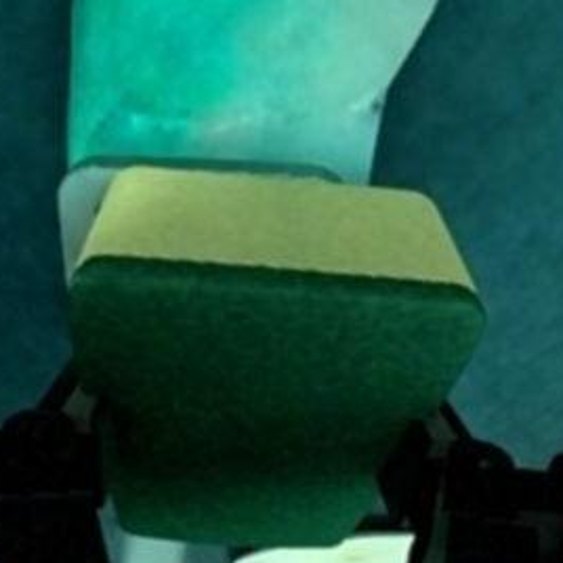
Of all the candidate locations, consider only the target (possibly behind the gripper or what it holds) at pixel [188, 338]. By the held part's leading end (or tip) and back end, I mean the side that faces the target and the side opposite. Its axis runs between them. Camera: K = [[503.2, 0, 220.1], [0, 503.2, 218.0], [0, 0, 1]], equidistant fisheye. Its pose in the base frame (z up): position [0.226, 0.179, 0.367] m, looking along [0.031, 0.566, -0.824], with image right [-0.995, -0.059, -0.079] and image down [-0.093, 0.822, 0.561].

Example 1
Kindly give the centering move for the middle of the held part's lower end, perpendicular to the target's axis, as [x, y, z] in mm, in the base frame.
[17.4, 4.9, 0.0]

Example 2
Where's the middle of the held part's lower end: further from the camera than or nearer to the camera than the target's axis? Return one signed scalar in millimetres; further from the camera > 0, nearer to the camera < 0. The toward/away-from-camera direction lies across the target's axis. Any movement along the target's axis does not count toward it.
-5

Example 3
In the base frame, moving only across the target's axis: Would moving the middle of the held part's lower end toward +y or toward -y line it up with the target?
+y

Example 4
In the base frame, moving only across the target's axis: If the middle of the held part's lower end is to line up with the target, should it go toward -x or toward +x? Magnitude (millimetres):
17 mm +x

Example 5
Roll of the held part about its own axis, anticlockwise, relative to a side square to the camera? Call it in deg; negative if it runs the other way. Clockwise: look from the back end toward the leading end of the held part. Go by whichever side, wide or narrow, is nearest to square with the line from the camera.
-4.8

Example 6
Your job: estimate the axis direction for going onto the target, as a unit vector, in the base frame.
[0.00, 0.00, -1.00]

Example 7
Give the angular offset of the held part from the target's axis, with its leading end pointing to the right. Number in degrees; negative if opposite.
-0.6

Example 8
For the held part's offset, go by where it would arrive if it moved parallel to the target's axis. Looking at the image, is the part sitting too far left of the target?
No

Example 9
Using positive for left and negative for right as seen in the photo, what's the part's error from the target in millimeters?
-17 mm
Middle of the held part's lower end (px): (253, 360)
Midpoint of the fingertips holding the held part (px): (254, 389)
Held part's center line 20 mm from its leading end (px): (250, 427)
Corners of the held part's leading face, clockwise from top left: (107, 160), (444, 191), (333, 463), (137, 449)
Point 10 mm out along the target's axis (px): (183, 367)
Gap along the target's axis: 9 mm
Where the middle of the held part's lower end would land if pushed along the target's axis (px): (254, 332)
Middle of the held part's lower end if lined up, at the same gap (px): (183, 365)
